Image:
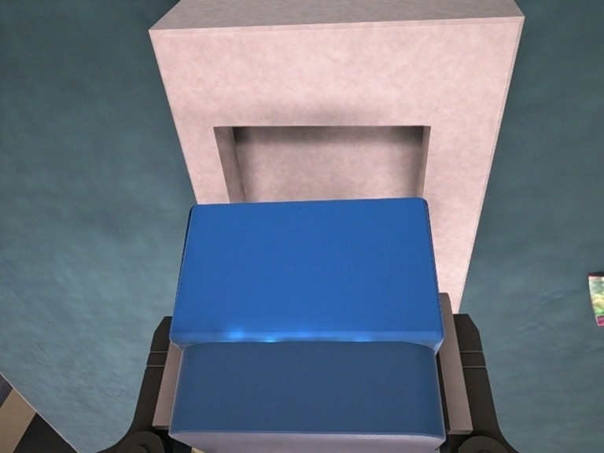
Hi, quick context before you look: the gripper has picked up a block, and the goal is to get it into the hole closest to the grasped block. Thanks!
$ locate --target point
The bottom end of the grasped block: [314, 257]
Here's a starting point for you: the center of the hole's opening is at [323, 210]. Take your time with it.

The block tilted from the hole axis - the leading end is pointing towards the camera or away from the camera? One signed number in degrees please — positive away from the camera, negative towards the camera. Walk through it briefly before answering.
If it were straight, the block would be seen about 45° from end-on
It's seen about 62° from end-on
Its rear end leans 62 - 45 = 17° away from the camera, so its leading end points towards the camera
Final answer: -17
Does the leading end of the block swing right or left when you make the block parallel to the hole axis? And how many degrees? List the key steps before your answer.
Leading end at [314, 257]
50 mm back along its center line: [311, 423]
If it were straight, that would be at [291, 402]
The difference has a component of 24.1 px right
At about 3.96 px/mm, that's 24.1 / 3.96 = 6.1 mm
Its rear end leans asin(6.1 / 50) = 7° that way, so its leading end points left
Final answer: right, 7 degrees
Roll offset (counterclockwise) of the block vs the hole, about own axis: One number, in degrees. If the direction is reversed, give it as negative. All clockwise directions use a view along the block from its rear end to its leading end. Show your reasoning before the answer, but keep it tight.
Across its leading end, its midline runs from [218, 259] to [413, 255]
Matched to the hole, that would run from [218, 259] to [413, 254]
So it's rolled about 0°
Final answer: 0
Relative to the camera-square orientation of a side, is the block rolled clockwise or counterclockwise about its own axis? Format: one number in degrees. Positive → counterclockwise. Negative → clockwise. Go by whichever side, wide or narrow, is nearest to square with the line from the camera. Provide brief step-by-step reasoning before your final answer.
Across its leading end, its midline runs from [218, 259] to [413, 255]
Square to the camera, that would run from [217, 255] to [412, 258]
So it's rolled about 4° counterclockwise
Final answer: 4
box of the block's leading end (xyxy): [190, 196, 426, 297]
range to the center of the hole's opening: 16.8 cm
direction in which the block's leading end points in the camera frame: [0.03, -0.85, 0.53]
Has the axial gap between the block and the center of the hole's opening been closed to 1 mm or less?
no
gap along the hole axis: 23.7 mm
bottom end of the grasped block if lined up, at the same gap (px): [316, 257]
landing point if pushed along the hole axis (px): [321, 210]
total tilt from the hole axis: 17 degrees
